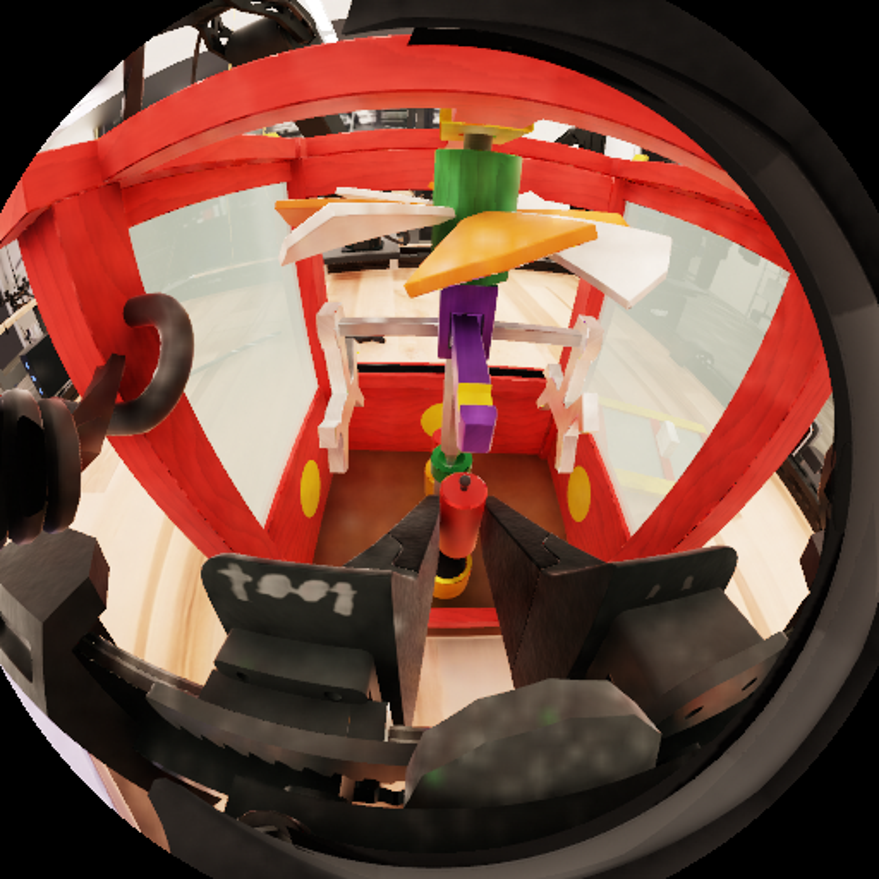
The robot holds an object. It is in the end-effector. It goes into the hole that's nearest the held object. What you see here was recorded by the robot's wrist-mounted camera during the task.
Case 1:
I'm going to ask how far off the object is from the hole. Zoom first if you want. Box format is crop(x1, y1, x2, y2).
crop(370, 440, 550, 620)
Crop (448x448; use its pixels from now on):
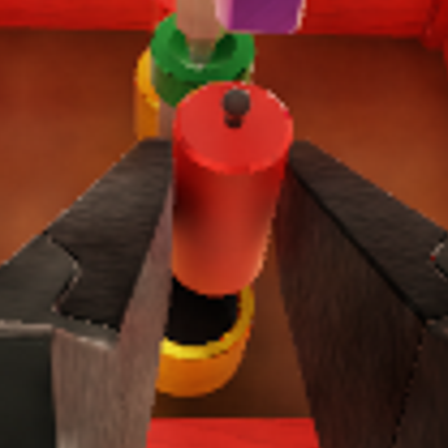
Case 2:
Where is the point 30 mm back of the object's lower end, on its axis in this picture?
(232, 132)
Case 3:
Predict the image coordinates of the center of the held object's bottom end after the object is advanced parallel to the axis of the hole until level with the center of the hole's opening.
(208, 292)
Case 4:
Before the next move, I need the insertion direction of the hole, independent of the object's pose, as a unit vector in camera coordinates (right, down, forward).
[-0.04, 0.71, 0.70]
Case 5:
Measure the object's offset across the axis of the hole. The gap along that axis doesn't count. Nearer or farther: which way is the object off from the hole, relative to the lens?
Farther
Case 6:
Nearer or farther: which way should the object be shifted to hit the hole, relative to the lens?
Nearer
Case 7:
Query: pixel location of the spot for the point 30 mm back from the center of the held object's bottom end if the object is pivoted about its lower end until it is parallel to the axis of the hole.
(234, 138)
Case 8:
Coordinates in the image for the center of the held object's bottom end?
(214, 255)
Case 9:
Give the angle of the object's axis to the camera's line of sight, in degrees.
30 deg
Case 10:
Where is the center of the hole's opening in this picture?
(191, 302)
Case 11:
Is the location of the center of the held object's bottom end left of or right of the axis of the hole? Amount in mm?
right, 2.4 mm
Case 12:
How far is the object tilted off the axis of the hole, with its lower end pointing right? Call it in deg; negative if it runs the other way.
1
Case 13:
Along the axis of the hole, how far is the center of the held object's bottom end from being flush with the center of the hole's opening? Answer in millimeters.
12.9 mm
